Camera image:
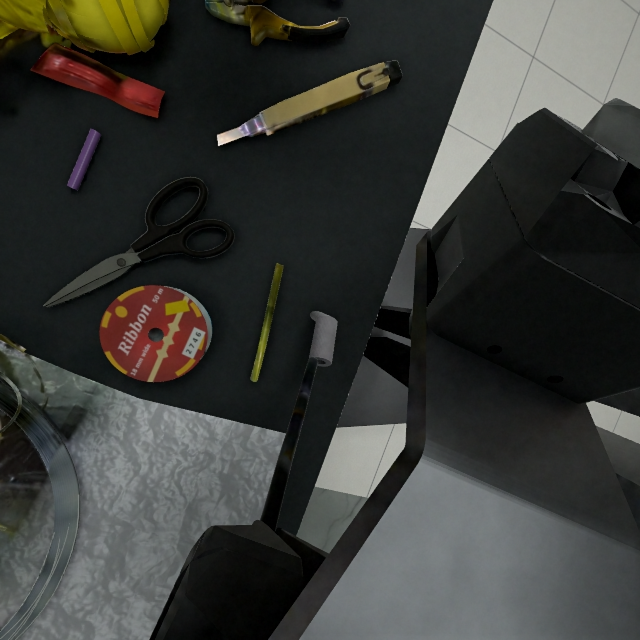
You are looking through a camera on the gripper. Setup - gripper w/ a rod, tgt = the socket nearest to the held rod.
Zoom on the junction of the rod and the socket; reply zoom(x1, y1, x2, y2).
zoom(270, 330, 370, 430)
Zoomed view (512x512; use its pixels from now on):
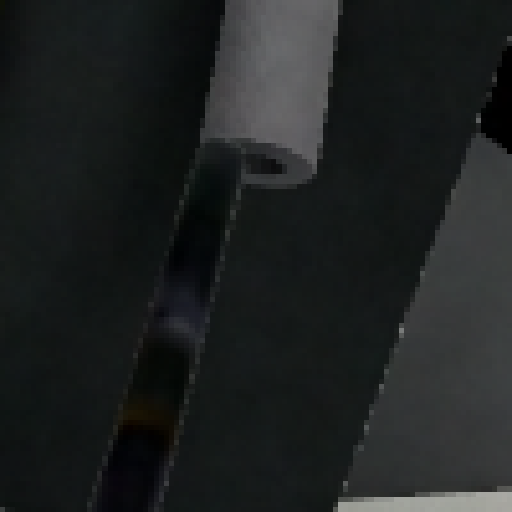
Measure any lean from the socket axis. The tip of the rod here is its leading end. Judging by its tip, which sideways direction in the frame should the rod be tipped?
Left
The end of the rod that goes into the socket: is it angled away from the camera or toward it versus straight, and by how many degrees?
Away from the camera, 23°
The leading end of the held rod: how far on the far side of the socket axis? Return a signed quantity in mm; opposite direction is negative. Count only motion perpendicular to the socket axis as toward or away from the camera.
-7.6
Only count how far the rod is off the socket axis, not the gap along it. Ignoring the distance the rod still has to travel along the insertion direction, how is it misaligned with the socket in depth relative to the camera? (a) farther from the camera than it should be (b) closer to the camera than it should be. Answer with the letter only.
b
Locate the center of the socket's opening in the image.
[256, 164]
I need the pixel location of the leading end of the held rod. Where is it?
[223, 151]
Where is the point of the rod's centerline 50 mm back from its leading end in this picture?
[143, 442]
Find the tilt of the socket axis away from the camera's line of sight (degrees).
68°
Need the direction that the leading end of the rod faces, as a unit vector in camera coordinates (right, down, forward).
[0.17, -0.56, 0.81]
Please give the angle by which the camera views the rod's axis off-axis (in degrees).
45°
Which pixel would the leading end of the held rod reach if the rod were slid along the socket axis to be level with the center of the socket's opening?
[226, 139]
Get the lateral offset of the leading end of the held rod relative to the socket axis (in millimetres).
9.2 mm
